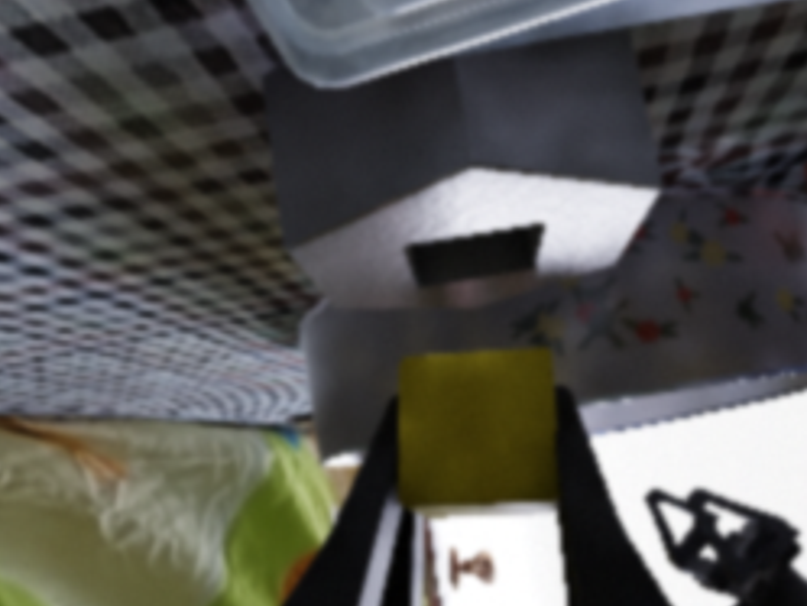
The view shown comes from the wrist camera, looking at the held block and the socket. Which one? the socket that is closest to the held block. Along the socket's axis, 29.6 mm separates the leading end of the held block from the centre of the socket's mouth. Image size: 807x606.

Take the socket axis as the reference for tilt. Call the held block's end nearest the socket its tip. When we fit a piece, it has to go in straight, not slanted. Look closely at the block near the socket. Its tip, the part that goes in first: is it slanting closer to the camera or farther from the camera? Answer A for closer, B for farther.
B
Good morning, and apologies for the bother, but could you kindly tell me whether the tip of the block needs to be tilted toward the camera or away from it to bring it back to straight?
Toward
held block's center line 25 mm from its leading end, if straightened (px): (502, 499)
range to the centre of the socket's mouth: 14.9 cm
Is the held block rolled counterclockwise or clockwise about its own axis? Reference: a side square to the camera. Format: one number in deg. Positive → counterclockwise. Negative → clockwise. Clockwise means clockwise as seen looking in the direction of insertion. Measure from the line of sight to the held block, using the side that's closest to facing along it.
4.8
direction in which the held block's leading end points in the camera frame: [-0.03, -0.96, 0.27]
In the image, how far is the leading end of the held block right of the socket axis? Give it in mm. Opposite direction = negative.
-3
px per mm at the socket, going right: 4.3
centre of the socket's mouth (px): (475, 258)
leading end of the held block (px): (481, 372)
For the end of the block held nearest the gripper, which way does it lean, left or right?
left
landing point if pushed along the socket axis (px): (457, 230)
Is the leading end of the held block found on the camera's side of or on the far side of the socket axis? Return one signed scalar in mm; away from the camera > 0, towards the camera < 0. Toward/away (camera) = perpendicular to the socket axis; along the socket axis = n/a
-18
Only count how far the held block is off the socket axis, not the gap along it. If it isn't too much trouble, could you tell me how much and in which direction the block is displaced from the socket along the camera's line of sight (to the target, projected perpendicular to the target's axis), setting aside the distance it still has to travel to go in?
18 mm toward the camera
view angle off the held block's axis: 72.3°
